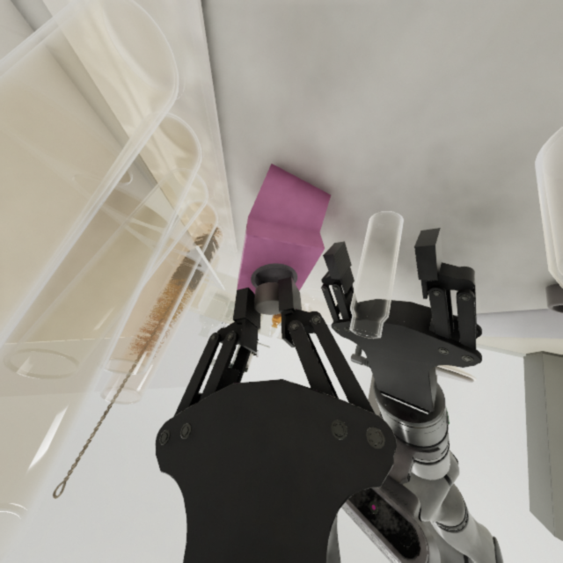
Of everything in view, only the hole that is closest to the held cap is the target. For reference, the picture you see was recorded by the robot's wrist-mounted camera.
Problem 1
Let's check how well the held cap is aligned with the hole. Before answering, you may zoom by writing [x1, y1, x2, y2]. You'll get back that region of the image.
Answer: [230, 240, 330, 340]
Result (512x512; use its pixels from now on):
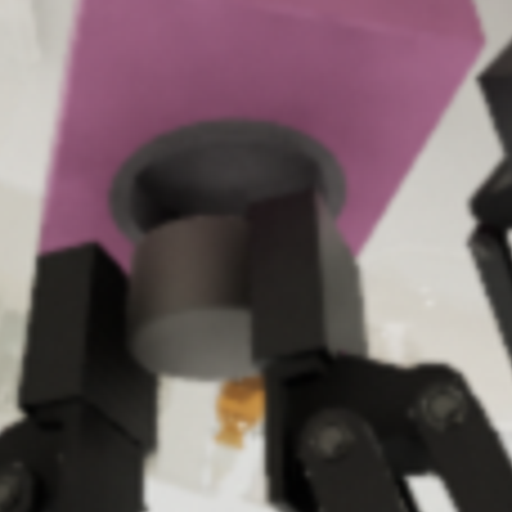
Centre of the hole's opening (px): (228, 201)
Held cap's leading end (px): (212, 258)
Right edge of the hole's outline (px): (328, 197)
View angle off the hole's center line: 51°
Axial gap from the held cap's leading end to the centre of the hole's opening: 8.8 mm
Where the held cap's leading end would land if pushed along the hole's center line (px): (210, 203)

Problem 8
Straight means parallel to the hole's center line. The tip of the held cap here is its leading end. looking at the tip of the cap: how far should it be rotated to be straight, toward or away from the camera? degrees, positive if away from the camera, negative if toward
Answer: +4°

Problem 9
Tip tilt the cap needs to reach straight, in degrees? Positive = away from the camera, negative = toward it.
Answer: +4°
